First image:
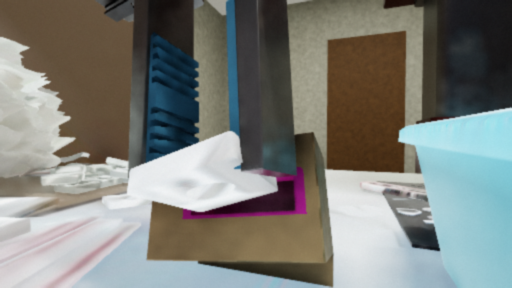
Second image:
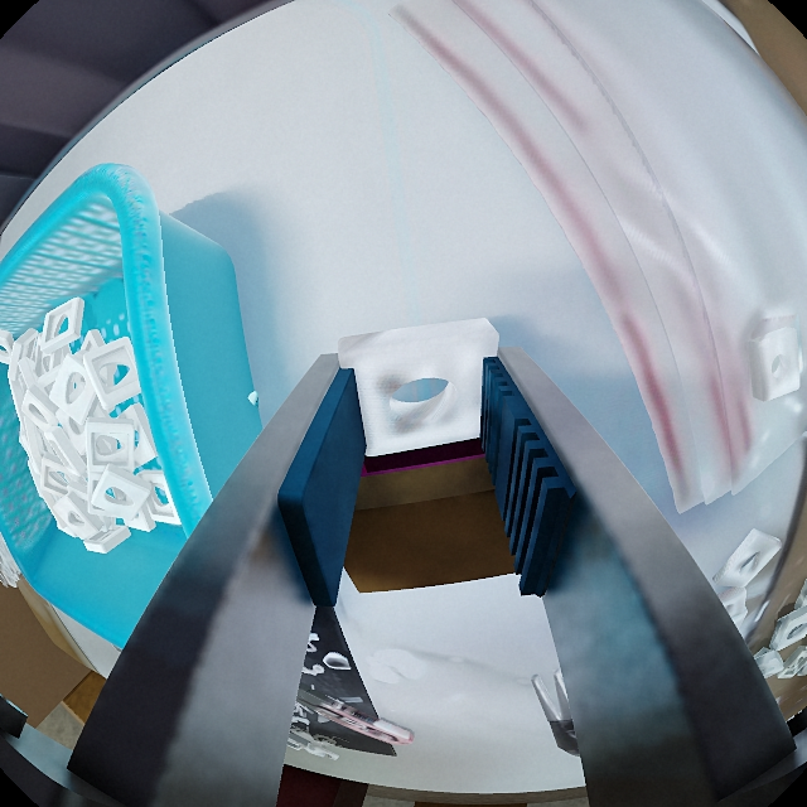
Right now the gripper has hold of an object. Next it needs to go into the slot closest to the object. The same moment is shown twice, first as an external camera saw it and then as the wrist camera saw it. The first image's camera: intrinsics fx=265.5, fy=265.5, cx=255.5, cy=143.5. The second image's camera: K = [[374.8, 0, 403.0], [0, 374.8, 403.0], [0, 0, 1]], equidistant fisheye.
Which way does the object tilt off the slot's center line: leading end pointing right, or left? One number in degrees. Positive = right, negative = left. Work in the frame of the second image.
-7
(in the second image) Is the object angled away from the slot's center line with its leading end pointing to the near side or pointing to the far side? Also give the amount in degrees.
8 deg to the far side
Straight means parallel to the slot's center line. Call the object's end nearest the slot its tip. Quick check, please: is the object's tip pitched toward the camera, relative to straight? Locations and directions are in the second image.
No
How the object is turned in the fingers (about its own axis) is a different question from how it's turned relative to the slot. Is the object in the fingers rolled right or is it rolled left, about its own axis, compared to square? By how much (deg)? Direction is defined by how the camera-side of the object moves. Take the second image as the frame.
11 deg right
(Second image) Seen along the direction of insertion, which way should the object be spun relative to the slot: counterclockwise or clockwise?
It should be spun clockwise.
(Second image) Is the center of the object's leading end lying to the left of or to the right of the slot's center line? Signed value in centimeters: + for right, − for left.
0.0
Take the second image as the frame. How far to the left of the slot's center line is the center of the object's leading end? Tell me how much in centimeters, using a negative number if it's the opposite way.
0.0
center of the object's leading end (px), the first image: (236, 191)
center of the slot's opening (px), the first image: (239, 194)
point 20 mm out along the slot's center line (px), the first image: (211, 185)
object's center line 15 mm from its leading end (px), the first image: (209, 179)
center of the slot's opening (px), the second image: (425, 447)
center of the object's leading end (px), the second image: (423, 439)
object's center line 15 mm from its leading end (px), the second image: (421, 390)
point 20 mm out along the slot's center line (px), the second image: (410, 378)
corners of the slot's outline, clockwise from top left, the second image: (356, 443), (493, 420), (503, 450), (351, 475)
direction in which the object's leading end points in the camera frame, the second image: [0.06, 0.78, 0.62]
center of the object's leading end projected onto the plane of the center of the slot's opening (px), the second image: (425, 448)
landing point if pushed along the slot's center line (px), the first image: (240, 192)
